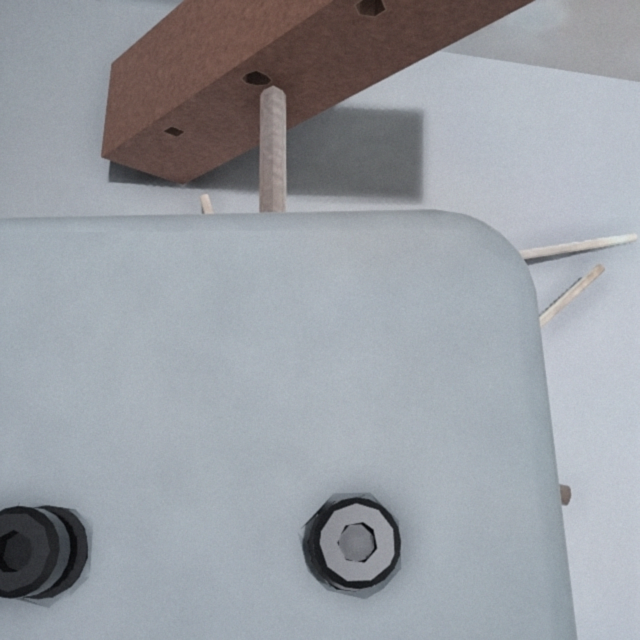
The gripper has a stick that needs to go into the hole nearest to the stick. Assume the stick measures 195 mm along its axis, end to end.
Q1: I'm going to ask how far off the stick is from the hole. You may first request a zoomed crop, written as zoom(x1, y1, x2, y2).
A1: zoom(180, 30, 380, 230)
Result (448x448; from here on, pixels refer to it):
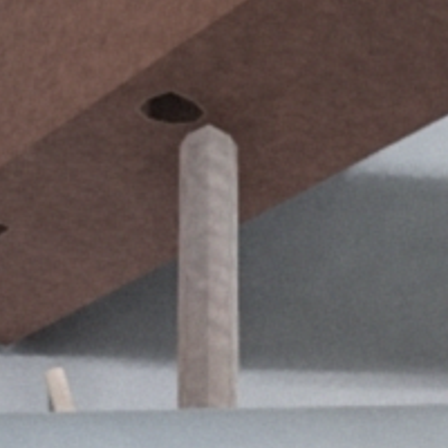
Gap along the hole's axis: 4 mm
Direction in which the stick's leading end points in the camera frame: [-0.02, -0.93, 0.36]
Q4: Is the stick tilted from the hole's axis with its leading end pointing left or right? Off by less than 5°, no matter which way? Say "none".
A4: none
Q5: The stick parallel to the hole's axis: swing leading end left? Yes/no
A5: No
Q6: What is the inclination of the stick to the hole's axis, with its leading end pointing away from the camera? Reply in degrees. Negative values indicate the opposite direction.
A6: 9
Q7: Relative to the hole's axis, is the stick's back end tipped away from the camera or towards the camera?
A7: Towards
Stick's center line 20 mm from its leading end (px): [208, 280]
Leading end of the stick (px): [208, 145]
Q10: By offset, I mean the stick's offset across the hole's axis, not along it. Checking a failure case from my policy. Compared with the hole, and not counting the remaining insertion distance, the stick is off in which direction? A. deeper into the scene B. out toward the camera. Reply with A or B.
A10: A
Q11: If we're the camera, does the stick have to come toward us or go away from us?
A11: toward us
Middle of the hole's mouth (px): [171, 110]
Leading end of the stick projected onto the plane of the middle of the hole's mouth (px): [210, 119]
